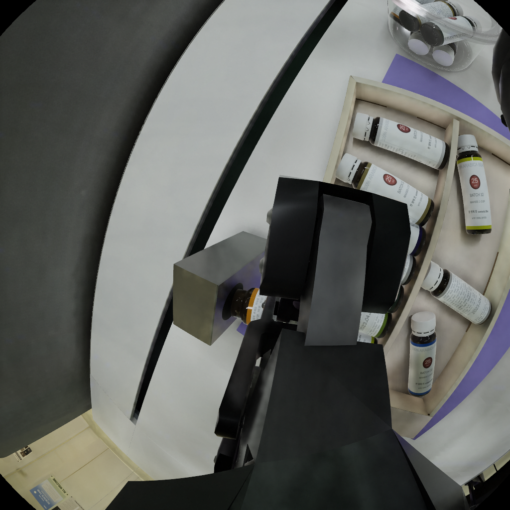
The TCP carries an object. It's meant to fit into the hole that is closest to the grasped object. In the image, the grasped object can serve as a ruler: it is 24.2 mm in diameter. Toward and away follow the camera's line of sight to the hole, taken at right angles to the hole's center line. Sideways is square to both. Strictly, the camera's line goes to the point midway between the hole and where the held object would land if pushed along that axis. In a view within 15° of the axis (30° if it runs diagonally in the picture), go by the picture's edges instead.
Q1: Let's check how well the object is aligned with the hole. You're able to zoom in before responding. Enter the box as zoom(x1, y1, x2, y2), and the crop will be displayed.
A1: zoom(190, 260, 290, 360)
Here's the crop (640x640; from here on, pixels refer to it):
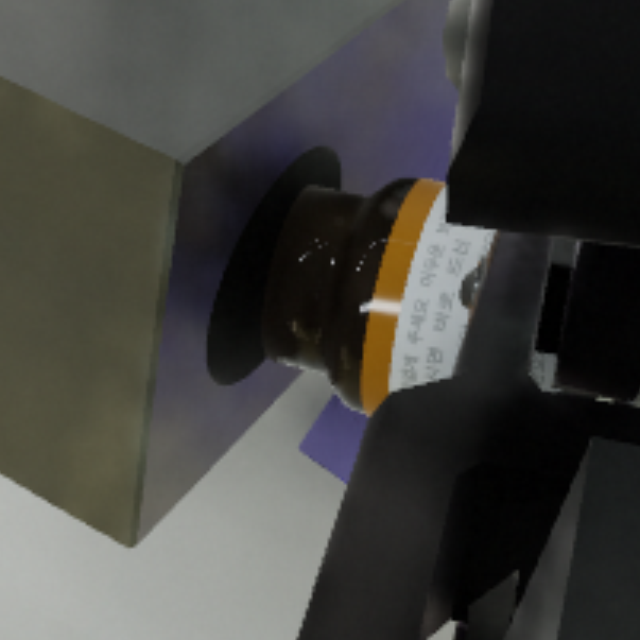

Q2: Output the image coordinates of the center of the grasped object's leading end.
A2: (294, 273)

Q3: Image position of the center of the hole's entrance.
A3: (277, 267)

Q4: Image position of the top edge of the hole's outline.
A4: (332, 148)

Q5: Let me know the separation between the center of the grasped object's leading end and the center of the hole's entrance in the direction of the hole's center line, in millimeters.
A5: 3 mm

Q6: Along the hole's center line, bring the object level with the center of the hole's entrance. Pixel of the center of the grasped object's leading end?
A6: (270, 262)

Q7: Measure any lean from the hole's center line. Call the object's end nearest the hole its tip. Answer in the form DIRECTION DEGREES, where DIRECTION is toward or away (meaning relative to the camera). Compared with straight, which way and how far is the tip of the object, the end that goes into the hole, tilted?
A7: toward 3

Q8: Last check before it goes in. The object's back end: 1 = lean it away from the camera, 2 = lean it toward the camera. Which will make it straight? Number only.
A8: 2

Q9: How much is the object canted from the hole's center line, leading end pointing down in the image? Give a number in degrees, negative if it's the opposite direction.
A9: 11

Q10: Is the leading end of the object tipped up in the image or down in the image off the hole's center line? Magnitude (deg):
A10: Down, 11°

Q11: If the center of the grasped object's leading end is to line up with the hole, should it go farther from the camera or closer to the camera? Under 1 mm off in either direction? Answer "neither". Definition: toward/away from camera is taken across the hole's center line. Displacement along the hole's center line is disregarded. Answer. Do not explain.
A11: Farther
